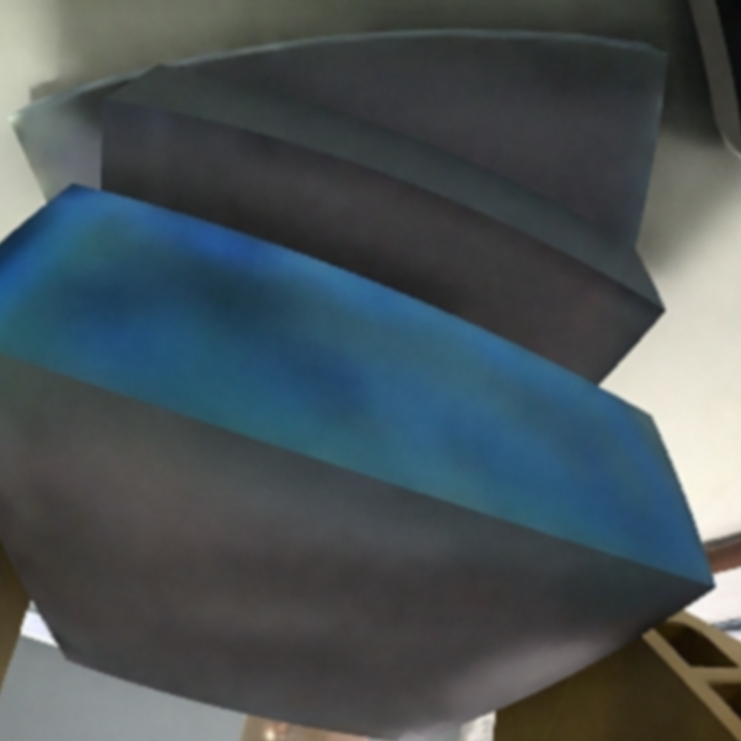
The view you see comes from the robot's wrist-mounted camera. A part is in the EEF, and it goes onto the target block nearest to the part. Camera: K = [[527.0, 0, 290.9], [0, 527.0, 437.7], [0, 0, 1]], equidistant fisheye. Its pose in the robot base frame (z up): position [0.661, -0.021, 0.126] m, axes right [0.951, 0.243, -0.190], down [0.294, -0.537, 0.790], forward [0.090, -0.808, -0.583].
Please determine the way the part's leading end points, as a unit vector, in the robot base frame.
[-0.03, -0.13, -0.99]
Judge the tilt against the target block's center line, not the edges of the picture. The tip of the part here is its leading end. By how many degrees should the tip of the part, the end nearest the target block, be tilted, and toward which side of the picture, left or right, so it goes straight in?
3° to the right
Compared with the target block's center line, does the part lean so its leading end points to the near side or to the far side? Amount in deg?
7 degrees to the far side
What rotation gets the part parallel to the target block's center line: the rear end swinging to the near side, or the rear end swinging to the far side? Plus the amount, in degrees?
7 degrees to the far side
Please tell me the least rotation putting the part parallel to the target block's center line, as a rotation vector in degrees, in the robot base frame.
[8, -2, 0]
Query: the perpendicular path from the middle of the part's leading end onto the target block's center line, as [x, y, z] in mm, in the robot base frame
[0.5, 0.6, 0.0]
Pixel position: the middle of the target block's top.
(343, 353)
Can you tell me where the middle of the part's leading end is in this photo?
(311, 501)
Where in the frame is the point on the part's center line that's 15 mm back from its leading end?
(299, 595)
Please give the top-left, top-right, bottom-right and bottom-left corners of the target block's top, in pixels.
(102, 97), (674, 313), (472, 508), (103, 395)
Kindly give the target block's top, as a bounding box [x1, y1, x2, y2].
[102, 97, 674, 508]
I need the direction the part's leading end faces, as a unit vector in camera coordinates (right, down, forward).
[0.13, -0.72, 0.68]
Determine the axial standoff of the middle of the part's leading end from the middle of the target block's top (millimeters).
29.7
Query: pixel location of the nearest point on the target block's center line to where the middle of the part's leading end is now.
(316, 500)
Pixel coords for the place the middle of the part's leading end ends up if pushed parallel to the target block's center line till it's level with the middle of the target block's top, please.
(340, 355)
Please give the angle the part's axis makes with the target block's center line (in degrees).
8
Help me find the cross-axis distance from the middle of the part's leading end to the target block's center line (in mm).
0.8
